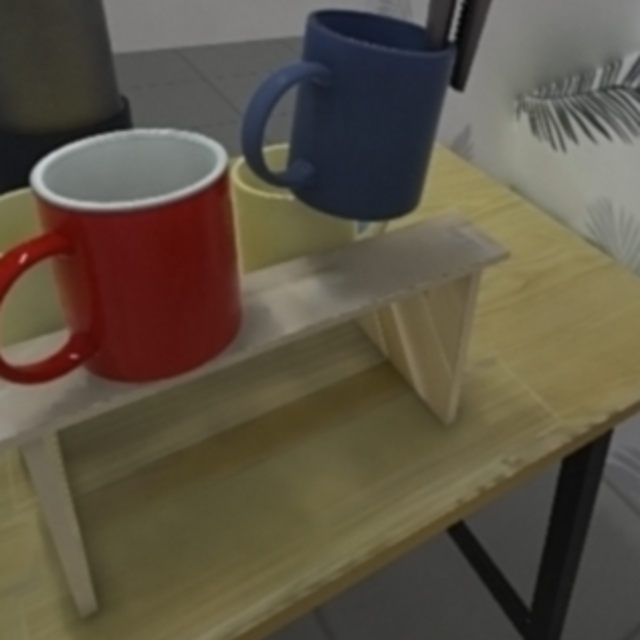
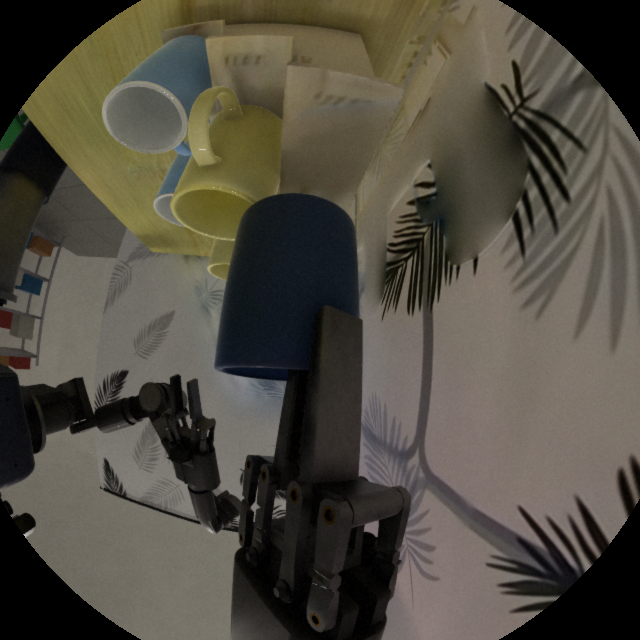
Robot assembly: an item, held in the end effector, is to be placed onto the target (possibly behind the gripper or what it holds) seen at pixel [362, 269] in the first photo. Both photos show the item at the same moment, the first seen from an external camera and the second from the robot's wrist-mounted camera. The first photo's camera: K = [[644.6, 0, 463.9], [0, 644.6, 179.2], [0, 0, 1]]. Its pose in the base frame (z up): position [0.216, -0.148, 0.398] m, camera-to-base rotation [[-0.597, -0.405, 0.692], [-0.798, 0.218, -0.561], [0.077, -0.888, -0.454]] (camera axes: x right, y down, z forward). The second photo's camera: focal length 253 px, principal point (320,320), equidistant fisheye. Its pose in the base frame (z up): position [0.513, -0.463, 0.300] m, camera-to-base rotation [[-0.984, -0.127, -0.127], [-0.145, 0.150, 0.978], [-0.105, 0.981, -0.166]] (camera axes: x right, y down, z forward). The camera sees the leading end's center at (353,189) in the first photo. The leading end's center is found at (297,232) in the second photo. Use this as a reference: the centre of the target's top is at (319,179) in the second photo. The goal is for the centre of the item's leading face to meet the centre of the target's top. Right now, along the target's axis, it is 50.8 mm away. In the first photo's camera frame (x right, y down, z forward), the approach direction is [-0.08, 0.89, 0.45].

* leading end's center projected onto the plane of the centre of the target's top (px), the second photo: (306,177)
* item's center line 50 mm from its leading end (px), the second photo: (291,298)
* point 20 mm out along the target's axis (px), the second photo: (317,199)
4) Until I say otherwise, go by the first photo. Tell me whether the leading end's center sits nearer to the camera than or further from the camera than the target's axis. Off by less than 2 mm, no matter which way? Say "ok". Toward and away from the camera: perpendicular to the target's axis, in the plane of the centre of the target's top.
further
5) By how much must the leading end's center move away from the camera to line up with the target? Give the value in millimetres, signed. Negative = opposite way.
-9.0
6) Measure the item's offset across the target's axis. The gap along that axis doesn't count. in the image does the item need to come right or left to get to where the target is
right
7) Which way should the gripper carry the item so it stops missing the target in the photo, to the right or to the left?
It should carry it to the right.
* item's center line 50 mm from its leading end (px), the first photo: (368,111)
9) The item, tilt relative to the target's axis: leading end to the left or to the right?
left
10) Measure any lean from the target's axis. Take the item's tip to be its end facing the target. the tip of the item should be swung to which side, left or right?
right
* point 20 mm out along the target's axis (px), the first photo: (362,242)
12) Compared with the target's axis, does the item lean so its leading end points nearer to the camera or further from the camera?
nearer
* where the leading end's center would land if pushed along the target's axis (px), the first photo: (354,261)
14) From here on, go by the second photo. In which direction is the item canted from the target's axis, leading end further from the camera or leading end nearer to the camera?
further
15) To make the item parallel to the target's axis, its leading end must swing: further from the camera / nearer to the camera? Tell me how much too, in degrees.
nearer, 9°
